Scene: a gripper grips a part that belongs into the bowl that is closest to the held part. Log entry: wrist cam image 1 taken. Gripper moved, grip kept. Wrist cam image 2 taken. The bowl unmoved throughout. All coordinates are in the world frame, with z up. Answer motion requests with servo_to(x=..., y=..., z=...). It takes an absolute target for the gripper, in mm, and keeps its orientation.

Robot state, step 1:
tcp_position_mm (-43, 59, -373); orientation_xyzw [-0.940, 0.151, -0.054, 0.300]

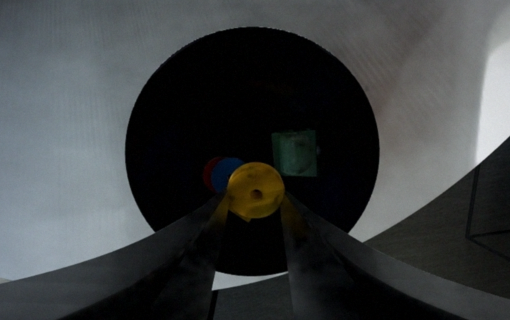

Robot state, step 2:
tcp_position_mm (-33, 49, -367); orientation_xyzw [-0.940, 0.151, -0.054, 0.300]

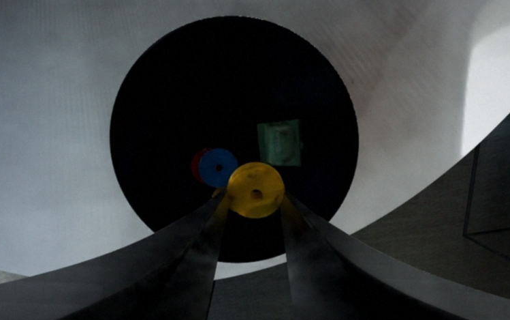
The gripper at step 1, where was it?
(-43, 59, -373)
